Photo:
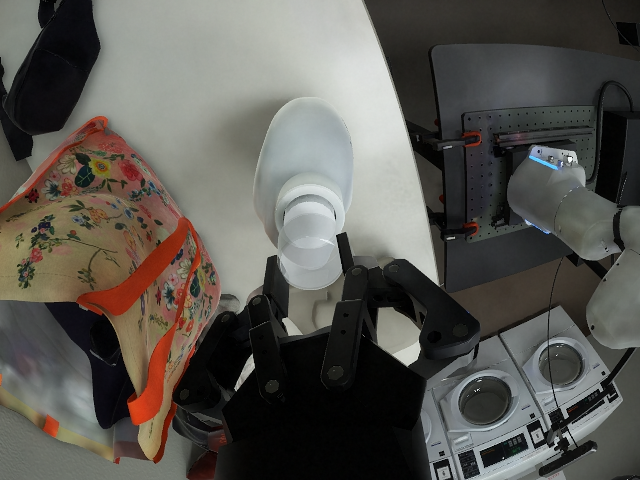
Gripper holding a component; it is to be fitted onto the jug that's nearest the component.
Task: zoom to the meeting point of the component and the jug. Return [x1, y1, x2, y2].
[240, 180, 360, 300]
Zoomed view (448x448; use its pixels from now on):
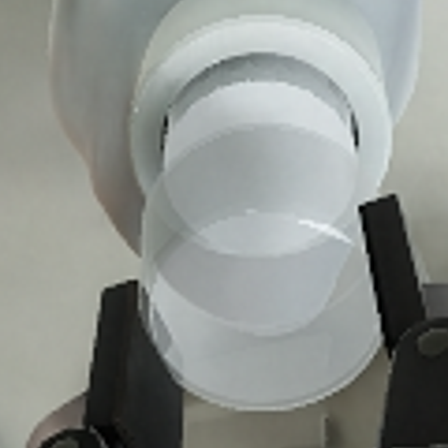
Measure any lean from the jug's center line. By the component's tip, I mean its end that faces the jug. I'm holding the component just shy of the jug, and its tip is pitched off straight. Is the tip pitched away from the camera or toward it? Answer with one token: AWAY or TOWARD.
TOWARD
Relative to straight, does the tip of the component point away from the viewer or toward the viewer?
toward
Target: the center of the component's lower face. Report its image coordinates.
(263, 230)
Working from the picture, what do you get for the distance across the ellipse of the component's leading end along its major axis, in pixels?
241 px
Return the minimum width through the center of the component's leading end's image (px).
204 px
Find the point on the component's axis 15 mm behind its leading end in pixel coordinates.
(265, 278)
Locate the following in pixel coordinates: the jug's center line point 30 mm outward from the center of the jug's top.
(263, 248)
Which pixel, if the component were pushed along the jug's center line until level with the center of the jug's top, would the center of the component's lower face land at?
(260, 170)
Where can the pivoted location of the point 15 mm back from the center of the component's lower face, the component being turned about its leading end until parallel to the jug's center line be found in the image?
(264, 274)
